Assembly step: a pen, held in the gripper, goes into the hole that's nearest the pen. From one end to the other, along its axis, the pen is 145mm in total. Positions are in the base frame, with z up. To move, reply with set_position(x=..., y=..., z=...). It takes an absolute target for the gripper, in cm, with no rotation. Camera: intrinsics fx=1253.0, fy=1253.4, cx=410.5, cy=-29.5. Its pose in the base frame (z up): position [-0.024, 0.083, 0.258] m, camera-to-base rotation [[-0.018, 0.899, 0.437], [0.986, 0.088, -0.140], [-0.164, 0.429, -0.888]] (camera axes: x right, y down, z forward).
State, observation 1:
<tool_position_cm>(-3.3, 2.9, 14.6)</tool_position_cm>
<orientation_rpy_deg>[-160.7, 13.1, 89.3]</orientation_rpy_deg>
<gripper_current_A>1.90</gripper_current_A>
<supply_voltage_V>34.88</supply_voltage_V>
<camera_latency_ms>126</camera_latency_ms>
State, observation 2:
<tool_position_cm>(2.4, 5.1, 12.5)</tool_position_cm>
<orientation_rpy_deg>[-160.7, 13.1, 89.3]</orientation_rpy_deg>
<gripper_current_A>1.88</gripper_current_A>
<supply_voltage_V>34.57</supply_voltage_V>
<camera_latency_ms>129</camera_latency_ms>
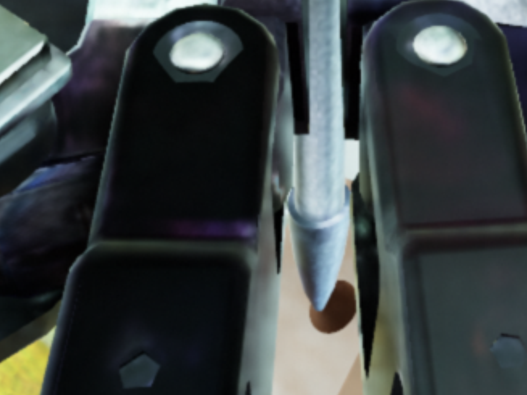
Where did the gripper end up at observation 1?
(-3.3, 2.9, 14.6)

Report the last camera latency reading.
129 ms

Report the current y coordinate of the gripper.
5.1
